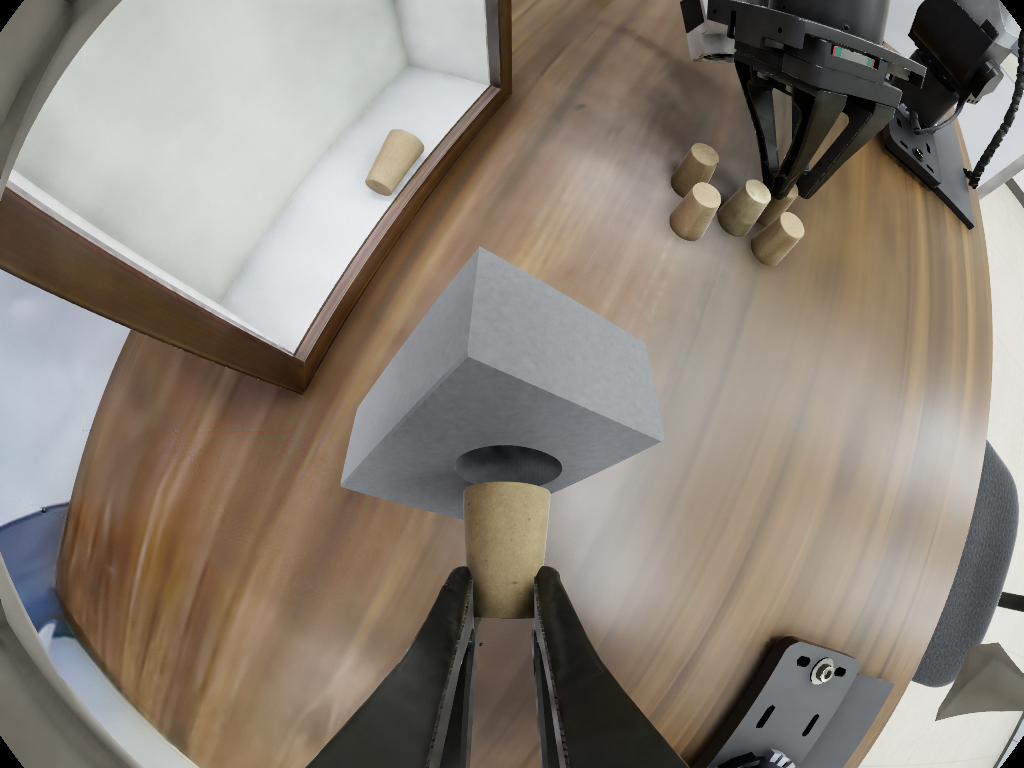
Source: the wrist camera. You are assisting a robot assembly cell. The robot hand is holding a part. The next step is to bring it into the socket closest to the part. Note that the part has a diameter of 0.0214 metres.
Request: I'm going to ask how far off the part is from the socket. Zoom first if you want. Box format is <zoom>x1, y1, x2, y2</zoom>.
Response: <zoom>360, 370, 640, 650</zoom>
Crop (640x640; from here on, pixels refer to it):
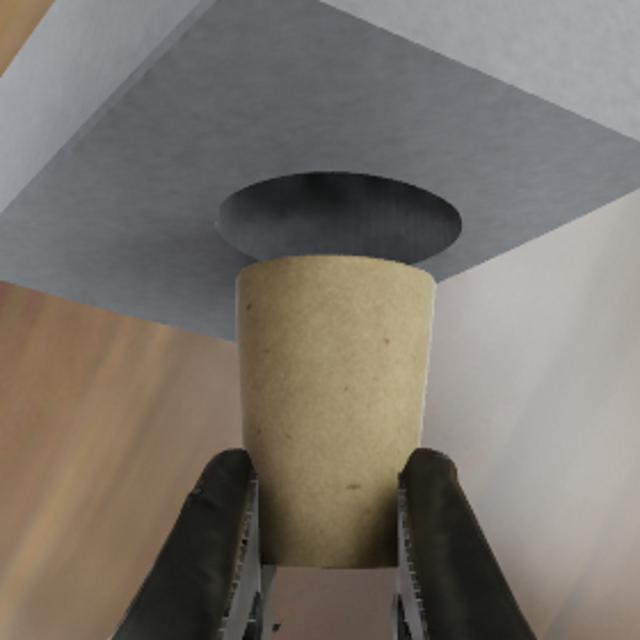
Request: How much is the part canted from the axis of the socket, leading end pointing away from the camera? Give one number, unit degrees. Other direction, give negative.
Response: -6
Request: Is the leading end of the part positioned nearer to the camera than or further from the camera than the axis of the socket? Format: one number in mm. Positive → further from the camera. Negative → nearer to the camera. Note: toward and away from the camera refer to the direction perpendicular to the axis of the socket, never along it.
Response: 3.1
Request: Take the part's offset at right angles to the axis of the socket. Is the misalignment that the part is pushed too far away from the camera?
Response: Yes
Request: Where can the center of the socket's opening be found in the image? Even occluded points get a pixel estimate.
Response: (338, 228)
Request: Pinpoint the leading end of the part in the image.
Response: (335, 281)
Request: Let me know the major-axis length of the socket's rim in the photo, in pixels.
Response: 246 px
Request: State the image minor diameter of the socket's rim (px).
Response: 101 px
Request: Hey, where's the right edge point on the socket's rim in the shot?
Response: (461, 230)
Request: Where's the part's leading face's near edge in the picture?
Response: (335, 253)
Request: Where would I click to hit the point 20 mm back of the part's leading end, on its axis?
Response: (330, 466)
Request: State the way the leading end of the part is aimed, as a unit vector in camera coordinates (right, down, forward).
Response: [0.02, -0.87, 0.49]
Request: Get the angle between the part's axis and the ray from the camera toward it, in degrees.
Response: 75°
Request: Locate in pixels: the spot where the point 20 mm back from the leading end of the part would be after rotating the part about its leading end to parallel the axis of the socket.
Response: (330, 464)
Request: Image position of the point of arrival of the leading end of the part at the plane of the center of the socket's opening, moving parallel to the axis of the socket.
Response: (336, 239)
